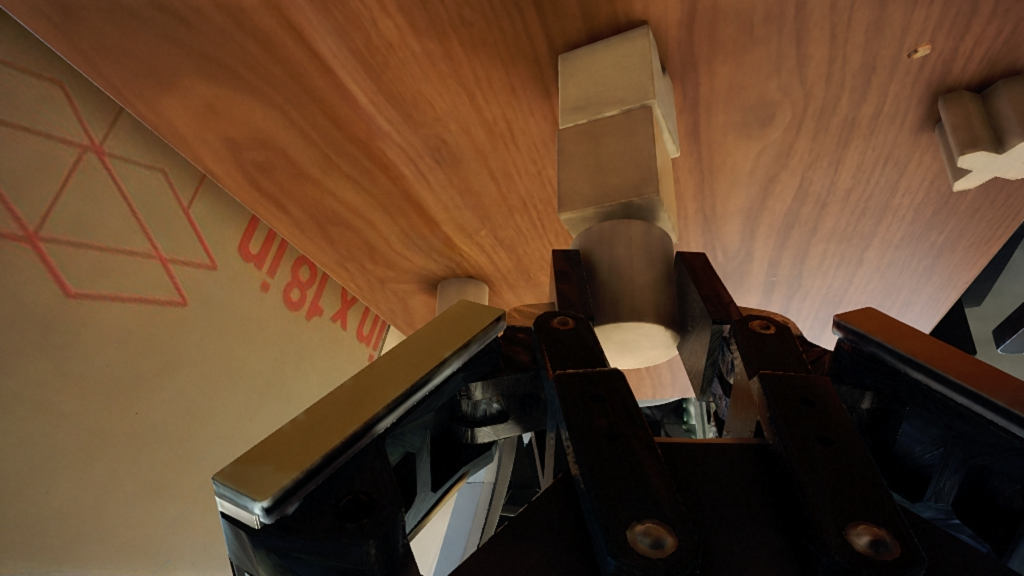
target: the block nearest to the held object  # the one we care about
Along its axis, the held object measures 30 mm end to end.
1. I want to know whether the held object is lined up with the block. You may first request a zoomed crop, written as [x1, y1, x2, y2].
[470, 140, 730, 400]
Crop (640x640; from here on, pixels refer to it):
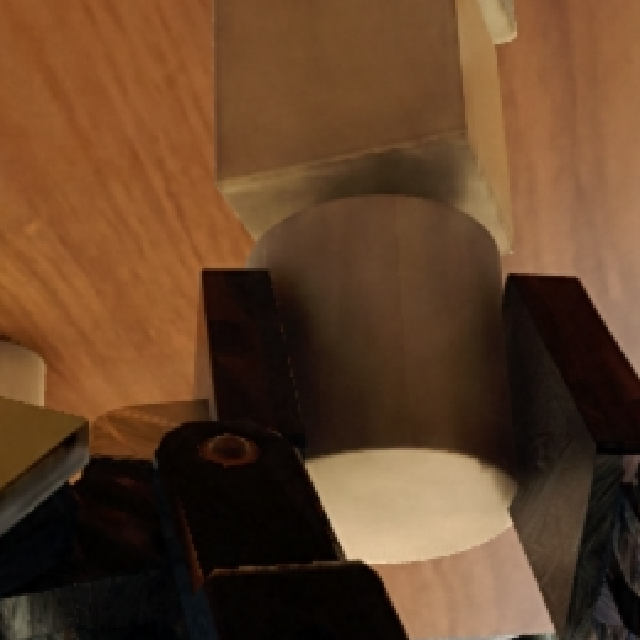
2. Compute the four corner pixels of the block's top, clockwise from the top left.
(210, 186), (467, 132), (519, 255), (290, 295)
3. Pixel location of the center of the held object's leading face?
(371, 267)
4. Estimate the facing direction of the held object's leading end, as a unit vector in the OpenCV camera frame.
[0.03, -0.87, 0.50]
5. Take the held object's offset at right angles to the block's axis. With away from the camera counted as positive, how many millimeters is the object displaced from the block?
-4 mm
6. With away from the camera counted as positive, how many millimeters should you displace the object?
4 mm
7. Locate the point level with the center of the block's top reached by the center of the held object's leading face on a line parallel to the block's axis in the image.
(367, 205)
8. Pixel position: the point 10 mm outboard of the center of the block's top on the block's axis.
(375, 298)
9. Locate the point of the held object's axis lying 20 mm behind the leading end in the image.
(380, 424)
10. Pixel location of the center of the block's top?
(370, 222)
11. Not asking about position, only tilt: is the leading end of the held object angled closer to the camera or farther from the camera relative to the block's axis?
Farther
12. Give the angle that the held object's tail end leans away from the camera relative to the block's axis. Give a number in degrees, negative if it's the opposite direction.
-6
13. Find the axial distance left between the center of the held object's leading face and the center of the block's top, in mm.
8
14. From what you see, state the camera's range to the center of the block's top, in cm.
19.1 cm
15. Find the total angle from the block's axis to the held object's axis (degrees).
6
